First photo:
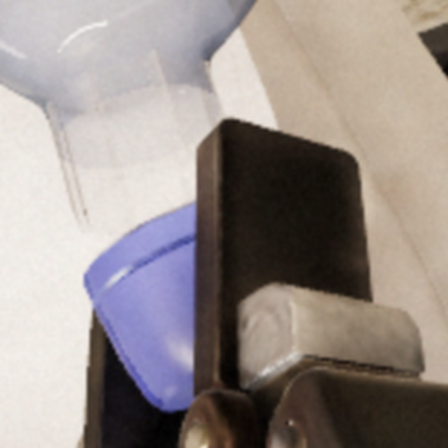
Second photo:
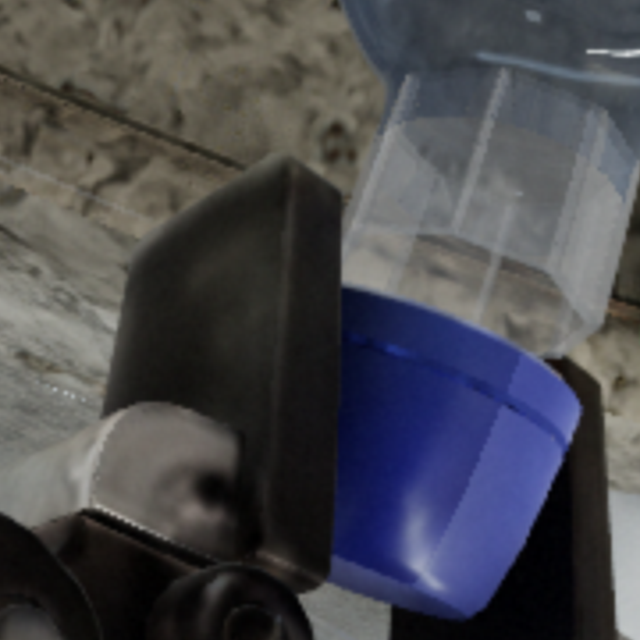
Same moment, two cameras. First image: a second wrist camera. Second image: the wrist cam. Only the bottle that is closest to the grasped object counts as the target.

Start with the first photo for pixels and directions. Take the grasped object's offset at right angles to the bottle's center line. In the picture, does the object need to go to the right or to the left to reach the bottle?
It needs to go to the left.

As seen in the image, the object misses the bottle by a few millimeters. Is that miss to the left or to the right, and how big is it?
To the right, 1.9 mm

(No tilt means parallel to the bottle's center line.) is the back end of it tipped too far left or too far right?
right

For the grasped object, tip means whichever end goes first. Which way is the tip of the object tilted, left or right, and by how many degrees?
Left, 7 degrees

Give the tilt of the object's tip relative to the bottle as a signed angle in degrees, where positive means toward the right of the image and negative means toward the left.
-7°

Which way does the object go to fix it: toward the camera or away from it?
Toward the camera, 2.0 mm.

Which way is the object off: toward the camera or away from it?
Away from the camera, 2.0 mm.

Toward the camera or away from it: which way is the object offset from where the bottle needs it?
Away
